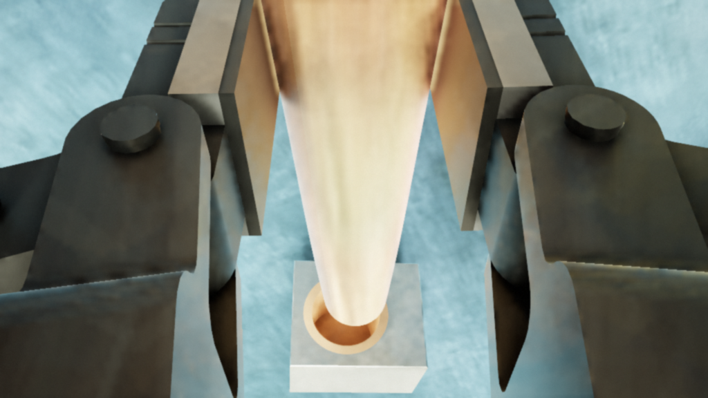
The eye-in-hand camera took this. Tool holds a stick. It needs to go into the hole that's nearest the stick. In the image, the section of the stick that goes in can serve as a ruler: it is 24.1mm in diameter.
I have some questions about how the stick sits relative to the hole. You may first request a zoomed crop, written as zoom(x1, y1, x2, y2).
zoom(130, 68, 460, 398)
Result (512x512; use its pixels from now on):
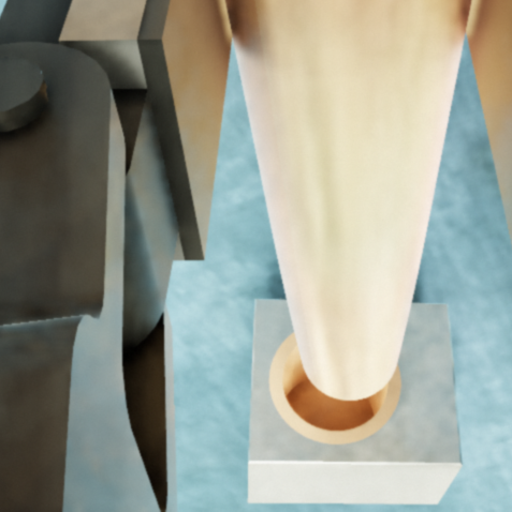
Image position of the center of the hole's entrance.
(335, 379)
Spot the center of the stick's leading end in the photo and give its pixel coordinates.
(349, 353)
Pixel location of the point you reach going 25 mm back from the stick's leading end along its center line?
(349, 322)
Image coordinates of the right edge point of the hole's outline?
(387, 391)
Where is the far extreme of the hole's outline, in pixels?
(346, 332)
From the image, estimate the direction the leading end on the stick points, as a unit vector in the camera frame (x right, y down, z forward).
[0.00, 0.41, 0.91]
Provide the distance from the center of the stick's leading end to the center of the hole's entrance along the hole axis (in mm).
15.5
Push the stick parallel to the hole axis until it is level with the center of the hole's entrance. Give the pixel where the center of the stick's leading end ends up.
(344, 377)
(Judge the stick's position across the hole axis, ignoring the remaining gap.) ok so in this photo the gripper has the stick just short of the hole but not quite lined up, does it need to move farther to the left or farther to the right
farther to the left
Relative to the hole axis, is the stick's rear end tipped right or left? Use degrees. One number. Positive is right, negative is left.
-4
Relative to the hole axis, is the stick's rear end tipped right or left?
Left
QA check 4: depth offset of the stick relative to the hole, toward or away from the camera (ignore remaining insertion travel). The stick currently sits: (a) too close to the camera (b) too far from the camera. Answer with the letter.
b
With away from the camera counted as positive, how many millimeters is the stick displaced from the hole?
1.0 mm
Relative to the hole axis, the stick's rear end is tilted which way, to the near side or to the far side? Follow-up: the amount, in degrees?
9 degrees to the near side
